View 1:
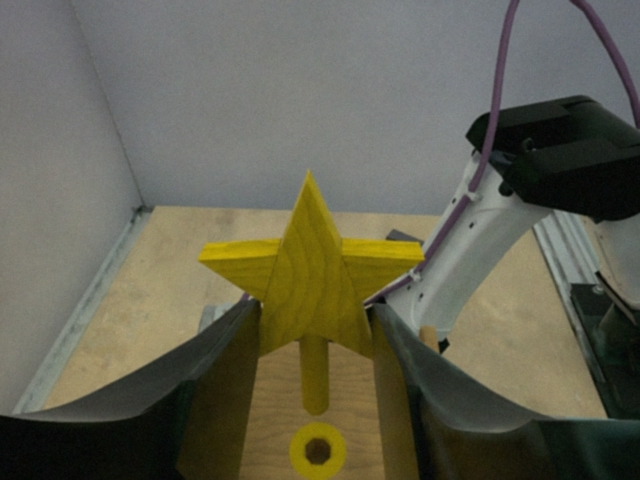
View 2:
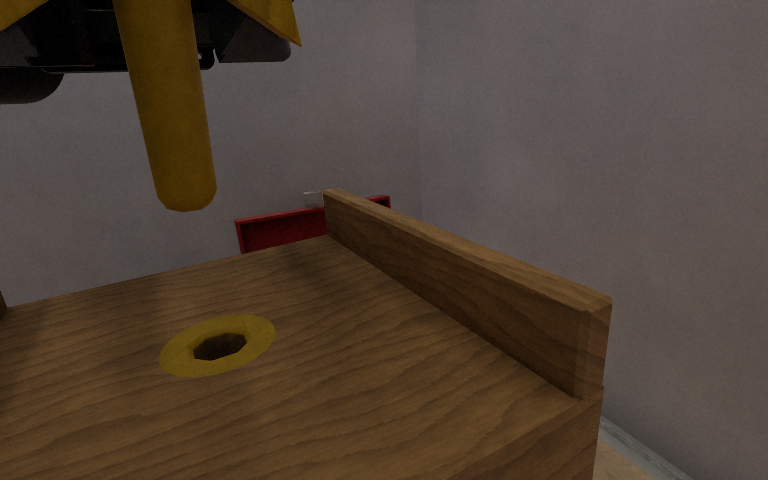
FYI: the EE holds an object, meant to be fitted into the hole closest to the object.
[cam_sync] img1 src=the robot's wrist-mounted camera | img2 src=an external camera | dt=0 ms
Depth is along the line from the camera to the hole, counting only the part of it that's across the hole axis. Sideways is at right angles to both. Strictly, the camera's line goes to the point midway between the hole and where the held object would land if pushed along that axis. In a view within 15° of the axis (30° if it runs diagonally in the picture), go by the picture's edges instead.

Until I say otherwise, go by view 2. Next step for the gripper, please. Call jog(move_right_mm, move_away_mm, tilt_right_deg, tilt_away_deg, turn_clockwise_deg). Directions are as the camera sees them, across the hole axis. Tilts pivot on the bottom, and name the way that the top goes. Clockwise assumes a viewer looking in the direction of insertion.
jog(-0.2, 2.7, -2, 15, 0)
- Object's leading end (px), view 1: (316, 407)
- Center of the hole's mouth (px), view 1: (317, 450)
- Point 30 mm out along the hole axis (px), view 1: (316, 417)
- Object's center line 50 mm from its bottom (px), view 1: (312, 298)
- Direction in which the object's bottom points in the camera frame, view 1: [0.02, 0.89, 0.47]
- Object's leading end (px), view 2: (189, 202)
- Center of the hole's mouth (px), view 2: (219, 342)
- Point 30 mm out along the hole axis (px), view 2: (189, 209)
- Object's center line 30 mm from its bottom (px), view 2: (156, 25)
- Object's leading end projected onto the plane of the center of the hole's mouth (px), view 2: (221, 348)
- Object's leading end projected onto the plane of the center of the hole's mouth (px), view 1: (318, 443)
